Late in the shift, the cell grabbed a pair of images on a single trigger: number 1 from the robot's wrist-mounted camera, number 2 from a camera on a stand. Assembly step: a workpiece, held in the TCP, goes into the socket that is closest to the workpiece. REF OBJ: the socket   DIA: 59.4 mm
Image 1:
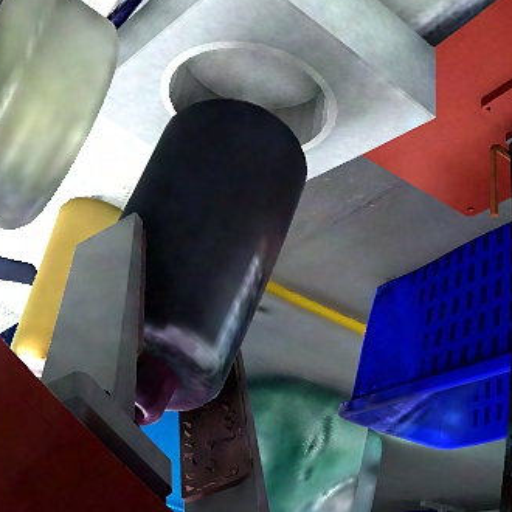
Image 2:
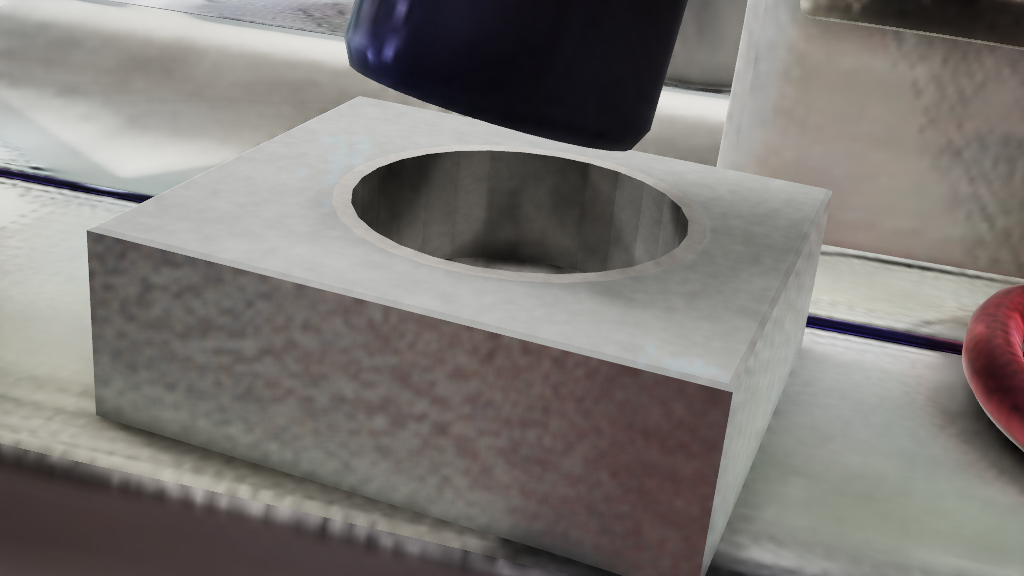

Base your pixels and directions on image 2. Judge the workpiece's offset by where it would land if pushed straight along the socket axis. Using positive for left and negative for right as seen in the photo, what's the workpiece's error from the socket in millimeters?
+6.5 mm
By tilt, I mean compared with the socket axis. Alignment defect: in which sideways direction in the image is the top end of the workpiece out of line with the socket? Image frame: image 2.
Right
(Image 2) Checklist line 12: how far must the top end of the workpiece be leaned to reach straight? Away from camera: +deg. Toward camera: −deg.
-10°
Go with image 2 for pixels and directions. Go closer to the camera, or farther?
Farther.
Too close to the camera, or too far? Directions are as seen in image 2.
Too close.
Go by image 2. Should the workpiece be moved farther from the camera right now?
Yes
